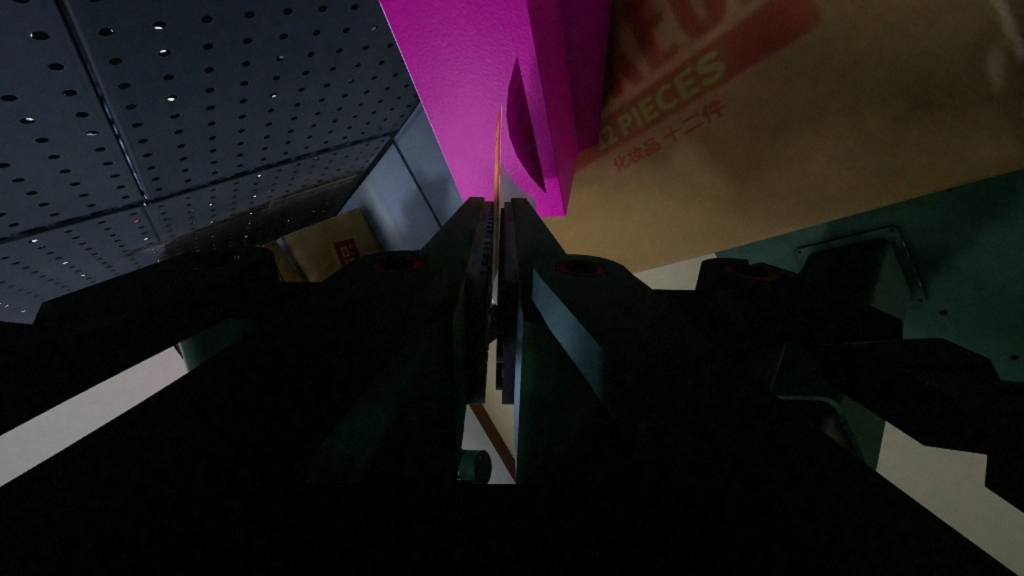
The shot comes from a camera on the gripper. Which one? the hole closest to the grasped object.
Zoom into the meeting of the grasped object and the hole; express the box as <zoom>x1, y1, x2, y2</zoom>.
<zoom>360, 0, 650, 290</zoom>
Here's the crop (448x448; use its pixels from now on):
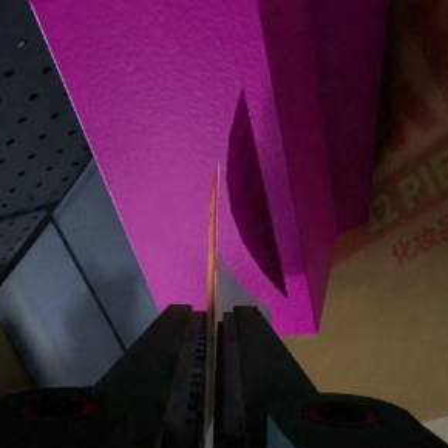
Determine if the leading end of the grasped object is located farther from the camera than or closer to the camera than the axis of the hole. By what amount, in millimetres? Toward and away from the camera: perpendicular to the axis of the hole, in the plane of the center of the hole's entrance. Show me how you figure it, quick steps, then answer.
Leading end at (233, 249), hole at (249, 209)
Gap along the axis ≈ 15.7 mm
Pushed straight in, it lands at (247, 209)
Its miss has a component of 0.0 px closer to the camera
Scale that way ≈ 3.68 px/mm
Offset = 0.0 / 3.68 = 0.0 mm
Answer: 0.0 mm
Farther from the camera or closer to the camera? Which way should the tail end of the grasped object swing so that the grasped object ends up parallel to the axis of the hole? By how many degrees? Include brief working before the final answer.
Leading end at (233, 249)
10 mm back along its center line: (232, 287)
If it were straight, that would be at (223, 277)
The difference has a component of 7.7 px farther from the camera
At about 3.59 px/mm, that's 7.7 / 3.59 = 2.1 mm
Its tail end leans asin(2.1 / 10) = 12° that way, so its leading end points closer to the camera
Answer: 12 deg closer
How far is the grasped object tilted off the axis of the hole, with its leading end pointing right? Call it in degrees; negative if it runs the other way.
-16
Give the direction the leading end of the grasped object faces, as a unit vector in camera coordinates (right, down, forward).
[0.01, -0.94, 0.34]
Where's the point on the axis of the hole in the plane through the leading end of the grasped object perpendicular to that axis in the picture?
(235, 250)
